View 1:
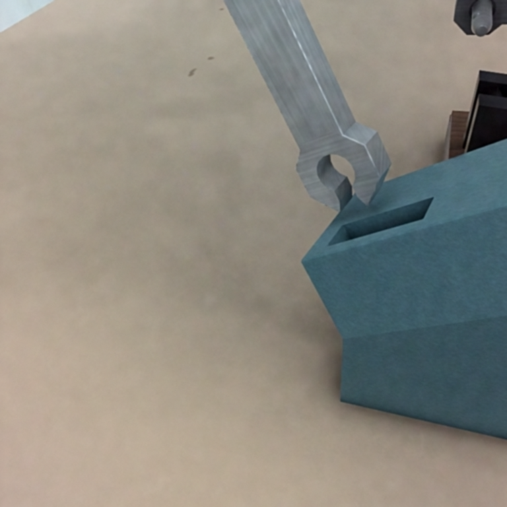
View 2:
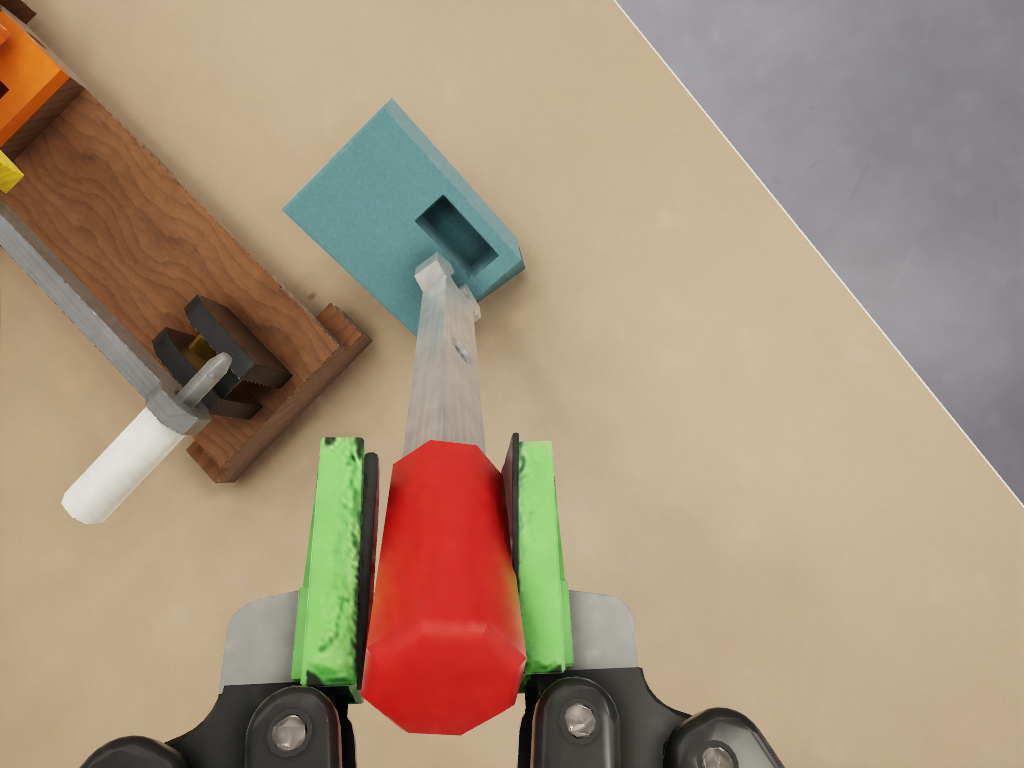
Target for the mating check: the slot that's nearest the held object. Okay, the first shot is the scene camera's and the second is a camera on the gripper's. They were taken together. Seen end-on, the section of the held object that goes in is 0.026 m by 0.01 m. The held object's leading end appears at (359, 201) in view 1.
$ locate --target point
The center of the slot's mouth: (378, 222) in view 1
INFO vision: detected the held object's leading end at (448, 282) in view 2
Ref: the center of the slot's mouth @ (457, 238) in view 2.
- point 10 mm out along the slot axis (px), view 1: (364, 192)
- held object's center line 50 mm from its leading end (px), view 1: (287, 53)
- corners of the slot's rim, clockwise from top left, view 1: (342, 225), (434, 196), (423, 219), (325, 246)
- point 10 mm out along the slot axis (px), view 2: (457, 246)
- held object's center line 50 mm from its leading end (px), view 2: (447, 329)
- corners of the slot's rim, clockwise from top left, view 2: (414, 220), (443, 194), (499, 255), (471, 279)
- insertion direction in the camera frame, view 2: [-0.05, -0.48, 0.87]
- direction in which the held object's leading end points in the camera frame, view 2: [-0.08, -0.43, 0.90]
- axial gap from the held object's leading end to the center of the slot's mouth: 3.8 mm
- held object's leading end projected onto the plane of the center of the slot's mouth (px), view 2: (448, 278)
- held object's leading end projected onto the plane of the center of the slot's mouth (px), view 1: (364, 211)
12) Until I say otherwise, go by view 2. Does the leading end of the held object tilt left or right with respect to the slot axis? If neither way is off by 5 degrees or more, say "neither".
neither
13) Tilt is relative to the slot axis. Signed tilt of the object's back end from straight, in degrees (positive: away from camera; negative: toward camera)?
-4°
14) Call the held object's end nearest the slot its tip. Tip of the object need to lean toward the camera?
Yes
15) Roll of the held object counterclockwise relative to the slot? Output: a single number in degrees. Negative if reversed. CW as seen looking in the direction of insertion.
-6
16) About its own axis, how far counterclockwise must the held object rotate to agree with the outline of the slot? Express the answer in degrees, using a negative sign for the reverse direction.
6
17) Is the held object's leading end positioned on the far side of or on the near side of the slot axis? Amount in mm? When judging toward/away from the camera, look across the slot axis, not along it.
far side, 15.9 mm
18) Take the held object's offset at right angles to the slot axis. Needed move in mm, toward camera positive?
15.9 mm
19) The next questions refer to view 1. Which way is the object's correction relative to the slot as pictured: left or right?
Right
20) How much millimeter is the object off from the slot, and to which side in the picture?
2.4 mm to the left
